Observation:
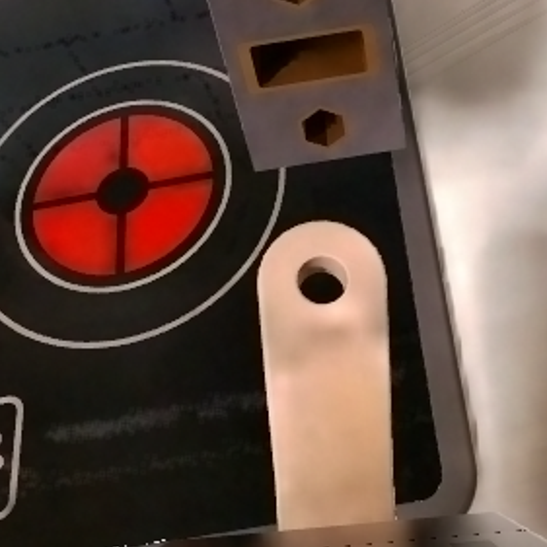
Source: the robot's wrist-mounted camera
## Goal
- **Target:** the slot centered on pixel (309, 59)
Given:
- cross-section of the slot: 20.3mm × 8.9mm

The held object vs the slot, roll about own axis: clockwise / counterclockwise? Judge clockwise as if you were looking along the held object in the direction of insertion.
Clockwise

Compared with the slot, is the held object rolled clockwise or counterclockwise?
Clockwise

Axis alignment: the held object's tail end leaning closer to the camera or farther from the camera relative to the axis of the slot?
Farther

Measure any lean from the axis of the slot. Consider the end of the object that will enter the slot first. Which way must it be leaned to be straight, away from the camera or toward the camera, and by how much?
Away from the camera, 27°

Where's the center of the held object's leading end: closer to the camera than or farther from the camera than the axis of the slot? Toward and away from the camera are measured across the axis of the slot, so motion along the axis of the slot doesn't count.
Farther

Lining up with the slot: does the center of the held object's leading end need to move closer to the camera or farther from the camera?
Closer
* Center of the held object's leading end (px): [318, 228]
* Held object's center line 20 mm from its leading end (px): [326, 352]
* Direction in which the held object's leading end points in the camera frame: [-0.09, -0.91, 0.40]
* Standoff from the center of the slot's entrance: 33 mm
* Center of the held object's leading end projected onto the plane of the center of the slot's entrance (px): [311, 114]
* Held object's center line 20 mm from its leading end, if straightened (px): [323, 321]
